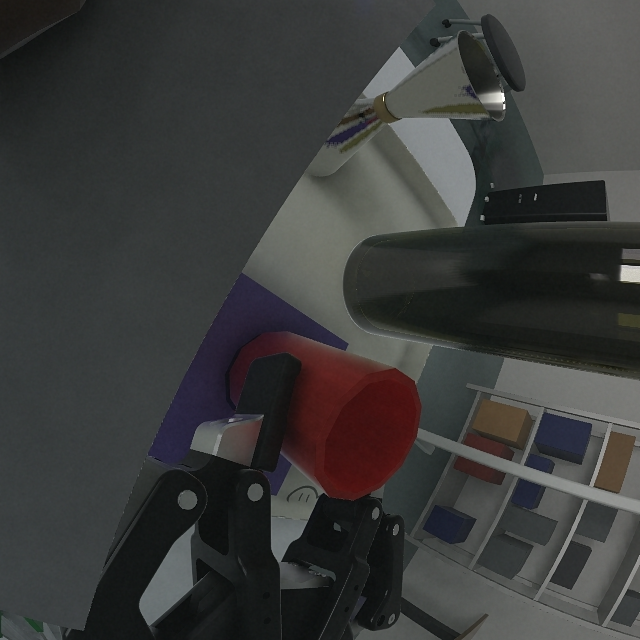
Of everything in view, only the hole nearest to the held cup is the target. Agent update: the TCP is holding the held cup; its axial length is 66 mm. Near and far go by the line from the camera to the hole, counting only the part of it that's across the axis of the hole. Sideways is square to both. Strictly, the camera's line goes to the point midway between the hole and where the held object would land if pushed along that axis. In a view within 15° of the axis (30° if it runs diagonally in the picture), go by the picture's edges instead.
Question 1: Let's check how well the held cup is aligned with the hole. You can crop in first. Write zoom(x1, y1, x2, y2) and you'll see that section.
zoom(110, 220, 390, 500)
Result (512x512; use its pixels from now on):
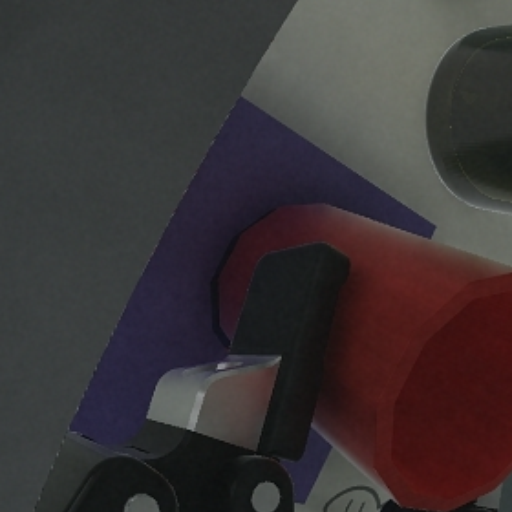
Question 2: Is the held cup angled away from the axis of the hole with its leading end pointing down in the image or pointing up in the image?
Up
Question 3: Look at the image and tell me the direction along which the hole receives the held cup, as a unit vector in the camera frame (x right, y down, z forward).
[-0.61, -0.11, 0.79]
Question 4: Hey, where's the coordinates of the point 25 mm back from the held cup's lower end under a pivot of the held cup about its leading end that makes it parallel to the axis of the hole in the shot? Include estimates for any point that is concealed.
(358, 319)
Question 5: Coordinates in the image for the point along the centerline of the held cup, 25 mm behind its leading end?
(354, 323)
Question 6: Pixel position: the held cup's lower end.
(301, 290)
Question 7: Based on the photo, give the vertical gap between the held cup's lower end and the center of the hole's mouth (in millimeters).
3.7
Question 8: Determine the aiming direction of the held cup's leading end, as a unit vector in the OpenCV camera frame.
[-0.57, -0.14, 0.81]
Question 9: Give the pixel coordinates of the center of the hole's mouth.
(292, 294)
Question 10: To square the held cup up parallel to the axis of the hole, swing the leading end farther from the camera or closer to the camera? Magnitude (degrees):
1° closer
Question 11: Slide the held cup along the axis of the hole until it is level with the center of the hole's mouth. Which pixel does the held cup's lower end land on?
(294, 287)
